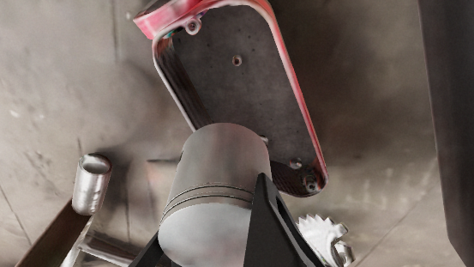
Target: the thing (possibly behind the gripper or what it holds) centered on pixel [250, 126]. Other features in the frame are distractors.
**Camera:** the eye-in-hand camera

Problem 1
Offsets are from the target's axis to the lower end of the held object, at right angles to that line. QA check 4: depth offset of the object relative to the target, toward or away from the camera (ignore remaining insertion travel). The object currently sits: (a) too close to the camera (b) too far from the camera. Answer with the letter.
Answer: b
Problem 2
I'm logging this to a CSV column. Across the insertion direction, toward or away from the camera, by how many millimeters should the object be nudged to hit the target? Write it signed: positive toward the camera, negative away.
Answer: 17
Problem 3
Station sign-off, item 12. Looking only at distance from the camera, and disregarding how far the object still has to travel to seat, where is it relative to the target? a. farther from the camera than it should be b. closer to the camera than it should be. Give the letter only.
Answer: a
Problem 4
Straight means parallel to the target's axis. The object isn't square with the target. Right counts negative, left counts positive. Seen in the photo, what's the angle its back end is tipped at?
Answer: -3°
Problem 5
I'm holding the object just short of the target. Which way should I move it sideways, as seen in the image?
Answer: Right.
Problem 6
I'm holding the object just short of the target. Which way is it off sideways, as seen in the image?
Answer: Left.
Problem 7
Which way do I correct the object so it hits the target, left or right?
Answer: right
